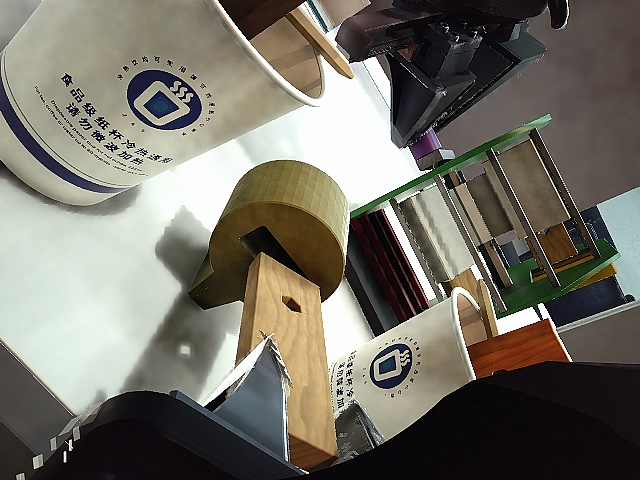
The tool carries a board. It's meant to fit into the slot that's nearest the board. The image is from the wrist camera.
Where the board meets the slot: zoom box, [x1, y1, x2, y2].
[160, 160, 440, 440]
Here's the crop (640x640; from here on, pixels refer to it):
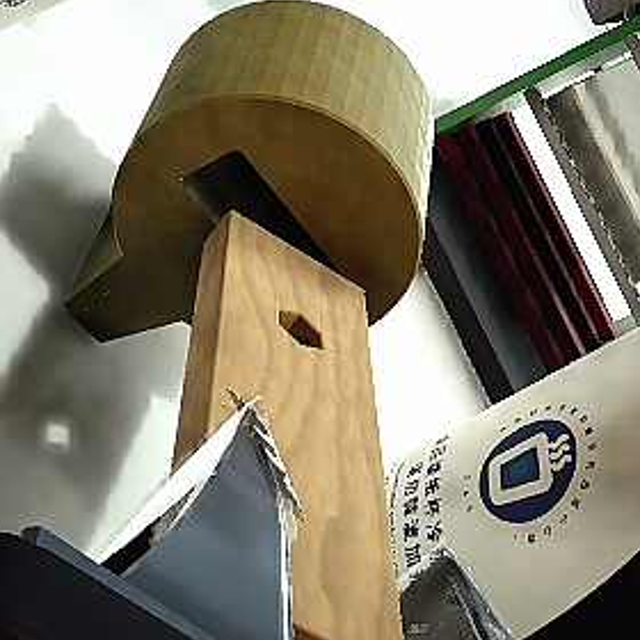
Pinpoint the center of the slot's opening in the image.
[265, 233]
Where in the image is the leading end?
[285, 267]
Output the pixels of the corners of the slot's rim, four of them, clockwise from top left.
[177, 180], [237, 147], [349, 283], [290, 311]
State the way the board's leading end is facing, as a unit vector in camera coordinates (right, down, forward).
[-0.06, -0.41, 0.91]
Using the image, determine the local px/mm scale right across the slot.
6.4
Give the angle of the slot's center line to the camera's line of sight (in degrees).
37.5 degrees
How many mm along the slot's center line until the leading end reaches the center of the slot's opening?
1.5 mm
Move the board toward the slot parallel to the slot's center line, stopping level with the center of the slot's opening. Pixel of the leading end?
[286, 261]
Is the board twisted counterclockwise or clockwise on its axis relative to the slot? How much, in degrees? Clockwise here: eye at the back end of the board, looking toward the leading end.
counterclockwise, 20.3 degrees
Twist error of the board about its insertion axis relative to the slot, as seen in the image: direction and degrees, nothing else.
counterclockwise 20.3°
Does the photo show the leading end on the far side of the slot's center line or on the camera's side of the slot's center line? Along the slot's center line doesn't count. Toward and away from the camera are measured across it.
far side
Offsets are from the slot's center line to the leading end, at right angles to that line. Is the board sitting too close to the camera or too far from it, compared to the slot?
Too far
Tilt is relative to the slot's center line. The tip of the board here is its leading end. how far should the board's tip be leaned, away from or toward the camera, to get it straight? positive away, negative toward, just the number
-11.6°
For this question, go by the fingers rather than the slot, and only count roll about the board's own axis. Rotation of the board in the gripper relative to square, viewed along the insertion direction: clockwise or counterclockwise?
Counterclockwise
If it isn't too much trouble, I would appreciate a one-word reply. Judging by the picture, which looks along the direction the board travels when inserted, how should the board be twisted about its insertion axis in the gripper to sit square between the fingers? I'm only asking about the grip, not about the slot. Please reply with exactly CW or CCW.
CW
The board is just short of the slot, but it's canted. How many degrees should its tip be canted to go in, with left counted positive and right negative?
-6.1°
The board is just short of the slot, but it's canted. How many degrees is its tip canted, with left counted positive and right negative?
+6.1°
